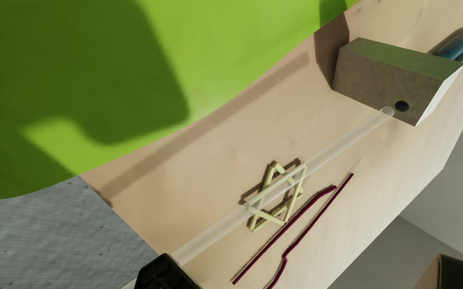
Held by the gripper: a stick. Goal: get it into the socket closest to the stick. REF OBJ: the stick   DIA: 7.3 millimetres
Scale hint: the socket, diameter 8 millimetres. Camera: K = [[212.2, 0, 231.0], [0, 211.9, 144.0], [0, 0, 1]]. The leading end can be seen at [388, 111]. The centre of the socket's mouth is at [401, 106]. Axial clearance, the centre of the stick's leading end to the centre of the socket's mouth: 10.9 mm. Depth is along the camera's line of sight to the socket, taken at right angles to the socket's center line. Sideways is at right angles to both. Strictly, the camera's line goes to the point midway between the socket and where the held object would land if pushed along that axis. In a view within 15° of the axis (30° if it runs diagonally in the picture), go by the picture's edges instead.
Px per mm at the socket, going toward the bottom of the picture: 1.7
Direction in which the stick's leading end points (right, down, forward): [0.83, -0.51, 0.21]
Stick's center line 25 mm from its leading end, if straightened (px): [363, 131]
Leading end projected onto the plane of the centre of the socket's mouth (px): [398, 103]

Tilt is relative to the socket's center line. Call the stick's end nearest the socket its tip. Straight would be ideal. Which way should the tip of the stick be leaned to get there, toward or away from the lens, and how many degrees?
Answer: Away from the lens, 3°

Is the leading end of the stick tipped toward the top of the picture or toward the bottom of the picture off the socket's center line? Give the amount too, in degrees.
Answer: 3 deg down

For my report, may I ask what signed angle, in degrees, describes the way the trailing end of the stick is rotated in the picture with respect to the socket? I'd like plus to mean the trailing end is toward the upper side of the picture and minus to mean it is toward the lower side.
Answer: +3°

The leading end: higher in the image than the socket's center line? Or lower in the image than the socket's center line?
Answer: Higher

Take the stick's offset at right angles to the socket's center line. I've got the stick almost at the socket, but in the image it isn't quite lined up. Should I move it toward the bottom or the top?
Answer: bottom
